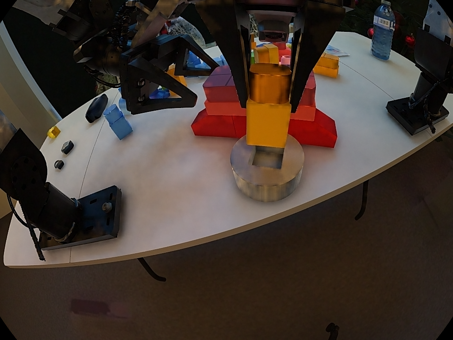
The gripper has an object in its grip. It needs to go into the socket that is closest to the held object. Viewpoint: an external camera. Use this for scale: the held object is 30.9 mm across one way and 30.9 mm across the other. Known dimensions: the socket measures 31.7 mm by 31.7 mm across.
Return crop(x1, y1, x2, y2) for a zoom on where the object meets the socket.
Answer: crop(170, 40, 350, 220)
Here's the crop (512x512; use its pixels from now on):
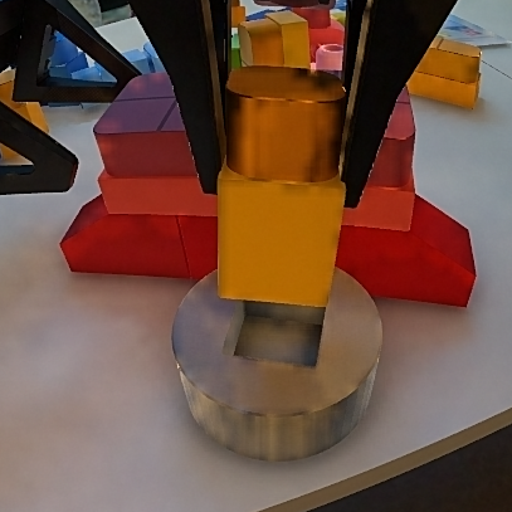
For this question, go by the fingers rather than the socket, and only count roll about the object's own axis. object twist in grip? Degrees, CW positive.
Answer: -2°
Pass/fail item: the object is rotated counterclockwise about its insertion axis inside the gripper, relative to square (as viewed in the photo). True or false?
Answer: True
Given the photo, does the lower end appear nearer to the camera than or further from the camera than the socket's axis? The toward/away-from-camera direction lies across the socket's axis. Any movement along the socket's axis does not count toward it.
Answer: Nearer
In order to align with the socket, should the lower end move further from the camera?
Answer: Yes
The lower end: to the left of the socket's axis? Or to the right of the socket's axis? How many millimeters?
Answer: 0.3 mm right
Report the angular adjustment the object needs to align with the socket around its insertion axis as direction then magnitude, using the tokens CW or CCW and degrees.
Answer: CW 8
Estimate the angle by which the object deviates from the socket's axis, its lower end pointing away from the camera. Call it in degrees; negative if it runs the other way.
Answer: -6
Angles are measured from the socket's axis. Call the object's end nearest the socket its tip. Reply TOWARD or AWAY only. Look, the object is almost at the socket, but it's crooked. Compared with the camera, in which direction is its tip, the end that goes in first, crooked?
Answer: TOWARD
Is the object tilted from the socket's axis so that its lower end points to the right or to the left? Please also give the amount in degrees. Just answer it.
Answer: 6° left
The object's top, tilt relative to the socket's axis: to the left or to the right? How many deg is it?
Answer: 6° right
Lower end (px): x=274, y=269
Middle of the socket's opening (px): x=276, y=323
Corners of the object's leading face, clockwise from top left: x=228, y=237, x=323, y=245, x=327, y=308, x=217, y=298
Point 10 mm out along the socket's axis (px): x=275, y=303
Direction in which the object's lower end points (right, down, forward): [0.07, 0.67, 0.74]
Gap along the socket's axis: 27.6 mm
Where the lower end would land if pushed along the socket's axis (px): x=277, y=329
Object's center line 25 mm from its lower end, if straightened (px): x=270, y=202
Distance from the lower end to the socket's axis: 2.4 mm
